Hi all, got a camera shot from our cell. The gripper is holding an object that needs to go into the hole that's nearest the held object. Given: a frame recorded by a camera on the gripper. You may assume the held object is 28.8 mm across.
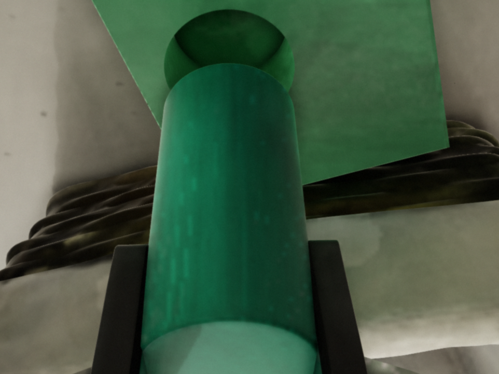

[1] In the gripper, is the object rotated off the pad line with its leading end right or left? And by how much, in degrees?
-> right, 1°
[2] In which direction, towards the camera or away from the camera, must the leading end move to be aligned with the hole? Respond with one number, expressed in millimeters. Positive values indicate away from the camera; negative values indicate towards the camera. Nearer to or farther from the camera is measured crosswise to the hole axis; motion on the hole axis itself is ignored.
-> -5
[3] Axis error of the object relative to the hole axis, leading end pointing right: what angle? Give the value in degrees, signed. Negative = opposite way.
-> 0
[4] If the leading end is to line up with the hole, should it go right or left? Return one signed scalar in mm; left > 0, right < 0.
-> 0
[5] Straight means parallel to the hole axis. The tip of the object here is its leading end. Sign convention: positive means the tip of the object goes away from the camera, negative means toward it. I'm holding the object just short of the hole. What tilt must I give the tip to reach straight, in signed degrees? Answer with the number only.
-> 5
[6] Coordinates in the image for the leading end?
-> [229, 116]
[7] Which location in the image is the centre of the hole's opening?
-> [229, 70]
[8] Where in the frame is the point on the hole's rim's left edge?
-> [164, 69]
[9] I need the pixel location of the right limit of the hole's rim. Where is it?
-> [294, 71]
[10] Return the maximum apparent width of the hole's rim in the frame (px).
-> 130 px
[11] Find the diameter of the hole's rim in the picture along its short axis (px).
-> 114 px
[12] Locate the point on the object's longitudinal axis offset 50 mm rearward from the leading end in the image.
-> [229, 311]
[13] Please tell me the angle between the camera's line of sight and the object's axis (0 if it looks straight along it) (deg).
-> 40°
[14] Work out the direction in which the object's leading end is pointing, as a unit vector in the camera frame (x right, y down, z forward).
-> [-0.03, -0.74, 0.67]
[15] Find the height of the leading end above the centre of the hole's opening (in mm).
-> 11 mm
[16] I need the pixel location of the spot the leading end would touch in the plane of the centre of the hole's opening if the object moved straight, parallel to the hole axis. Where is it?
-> [229, 87]
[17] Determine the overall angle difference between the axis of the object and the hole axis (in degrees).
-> 5°
